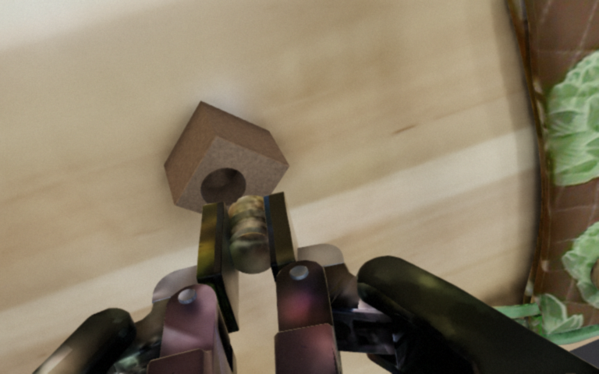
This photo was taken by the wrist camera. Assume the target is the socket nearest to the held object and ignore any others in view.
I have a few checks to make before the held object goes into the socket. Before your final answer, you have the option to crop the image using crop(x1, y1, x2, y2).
crop(180, 80, 370, 270)
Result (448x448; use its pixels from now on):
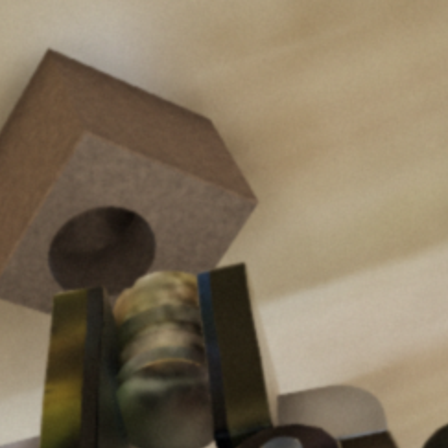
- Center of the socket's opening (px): (102, 253)
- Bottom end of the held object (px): (168, 315)
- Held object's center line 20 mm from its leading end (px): (173, 400)
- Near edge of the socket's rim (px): (84, 211)
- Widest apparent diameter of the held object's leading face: 114 px
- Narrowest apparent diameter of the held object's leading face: 96 px
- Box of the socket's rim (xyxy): [48, 206, 155, 298]
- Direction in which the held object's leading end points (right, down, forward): [-0.10, -0.49, 0.87]
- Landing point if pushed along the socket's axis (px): (121, 207)
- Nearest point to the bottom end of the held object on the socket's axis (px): (146, 364)
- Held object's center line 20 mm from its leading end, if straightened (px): (208, 406)

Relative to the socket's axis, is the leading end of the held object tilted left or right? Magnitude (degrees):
Right, 11 degrees

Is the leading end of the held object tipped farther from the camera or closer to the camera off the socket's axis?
Farther

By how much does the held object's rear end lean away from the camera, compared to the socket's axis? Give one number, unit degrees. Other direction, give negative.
-8

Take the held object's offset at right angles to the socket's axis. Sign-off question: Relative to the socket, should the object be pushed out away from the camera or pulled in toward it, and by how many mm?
Out away from the camera, 6 mm

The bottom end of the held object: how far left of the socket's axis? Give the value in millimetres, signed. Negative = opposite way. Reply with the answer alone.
-5

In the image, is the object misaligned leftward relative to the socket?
No
